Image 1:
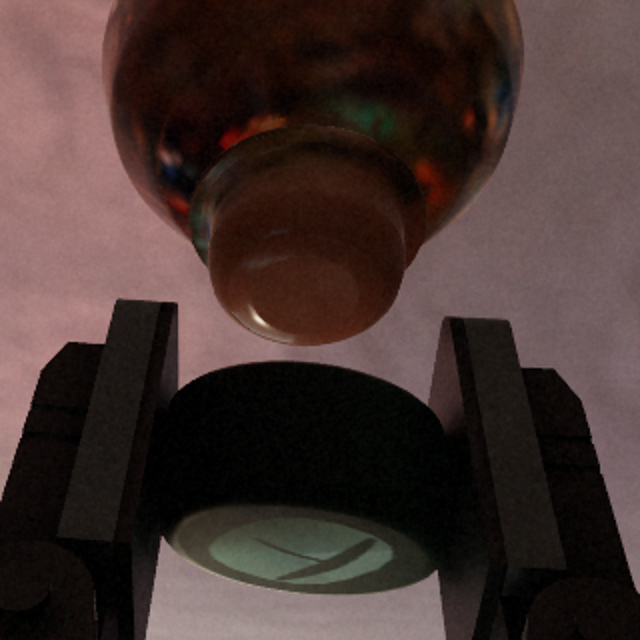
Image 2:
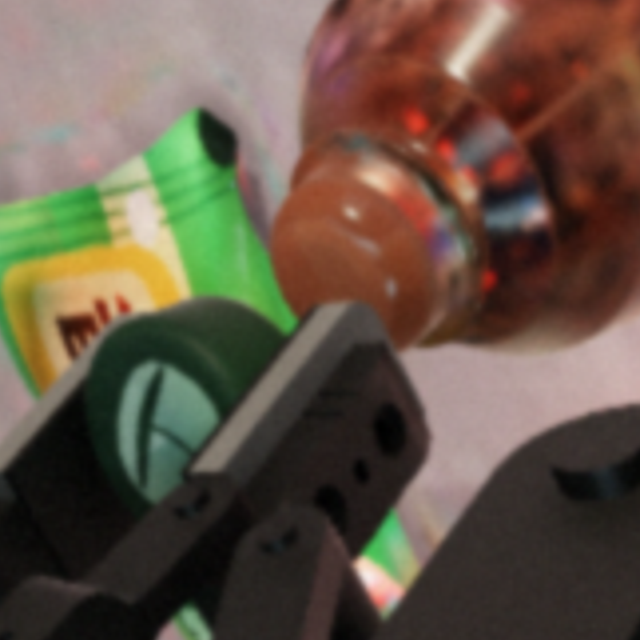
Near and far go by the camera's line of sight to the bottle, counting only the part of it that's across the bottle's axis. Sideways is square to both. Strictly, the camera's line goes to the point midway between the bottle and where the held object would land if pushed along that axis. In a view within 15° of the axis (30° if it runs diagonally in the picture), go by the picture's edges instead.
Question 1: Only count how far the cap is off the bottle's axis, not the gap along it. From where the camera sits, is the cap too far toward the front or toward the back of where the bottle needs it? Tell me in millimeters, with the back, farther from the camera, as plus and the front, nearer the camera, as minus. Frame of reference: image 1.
-4.1 mm
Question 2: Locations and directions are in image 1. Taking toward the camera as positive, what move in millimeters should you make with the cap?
-4.1 mm
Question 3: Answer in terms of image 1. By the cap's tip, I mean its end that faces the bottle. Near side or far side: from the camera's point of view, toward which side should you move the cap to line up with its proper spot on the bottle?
Far side
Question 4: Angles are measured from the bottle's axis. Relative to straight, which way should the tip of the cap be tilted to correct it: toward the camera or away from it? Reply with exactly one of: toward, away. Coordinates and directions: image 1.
away
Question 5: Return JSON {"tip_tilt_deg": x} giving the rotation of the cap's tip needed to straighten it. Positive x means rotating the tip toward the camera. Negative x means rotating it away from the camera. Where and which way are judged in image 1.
{"tip_tilt_deg": -15}
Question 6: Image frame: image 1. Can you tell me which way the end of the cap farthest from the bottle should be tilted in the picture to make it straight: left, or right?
Right
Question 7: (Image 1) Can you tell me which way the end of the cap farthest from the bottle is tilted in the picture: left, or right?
Left
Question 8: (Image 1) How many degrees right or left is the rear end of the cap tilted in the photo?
2° left.
